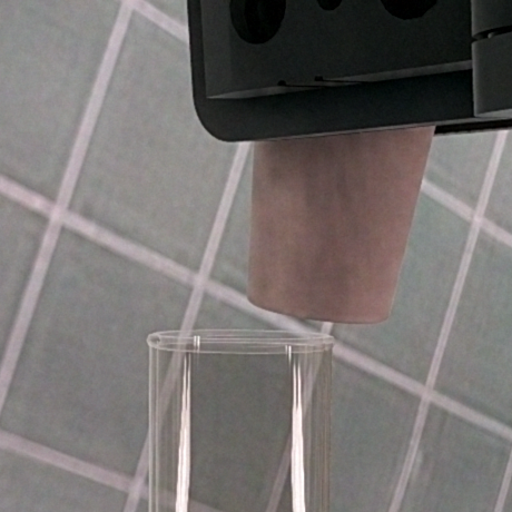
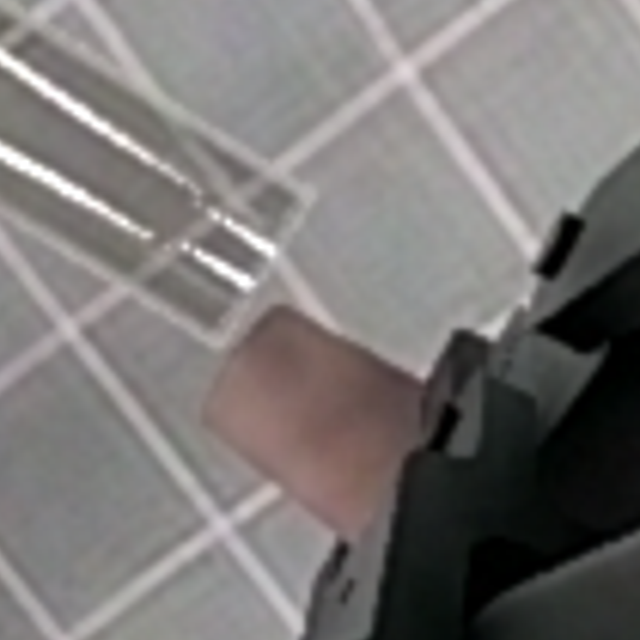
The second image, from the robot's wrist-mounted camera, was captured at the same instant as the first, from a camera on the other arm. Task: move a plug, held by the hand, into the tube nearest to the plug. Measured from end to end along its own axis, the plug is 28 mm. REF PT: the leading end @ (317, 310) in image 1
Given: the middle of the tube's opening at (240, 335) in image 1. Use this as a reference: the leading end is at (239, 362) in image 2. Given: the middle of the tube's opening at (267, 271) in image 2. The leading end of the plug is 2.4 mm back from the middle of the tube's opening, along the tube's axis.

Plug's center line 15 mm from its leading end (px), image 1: (337, 169)
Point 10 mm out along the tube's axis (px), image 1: (242, 237)
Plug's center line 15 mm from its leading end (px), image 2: (358, 442)
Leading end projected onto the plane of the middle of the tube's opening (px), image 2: (219, 349)
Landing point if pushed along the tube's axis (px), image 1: (316, 333)
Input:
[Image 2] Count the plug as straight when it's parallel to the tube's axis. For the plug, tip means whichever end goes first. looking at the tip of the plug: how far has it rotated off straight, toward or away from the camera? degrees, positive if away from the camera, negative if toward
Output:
+9°
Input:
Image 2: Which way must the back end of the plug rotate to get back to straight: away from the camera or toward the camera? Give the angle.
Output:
Away from the camera, 9°
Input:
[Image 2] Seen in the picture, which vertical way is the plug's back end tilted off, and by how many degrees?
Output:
Down, 2°
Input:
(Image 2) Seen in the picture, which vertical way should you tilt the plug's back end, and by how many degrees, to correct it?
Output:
Up, 2°
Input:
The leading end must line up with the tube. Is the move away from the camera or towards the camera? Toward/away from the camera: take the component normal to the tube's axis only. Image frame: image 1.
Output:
Towards
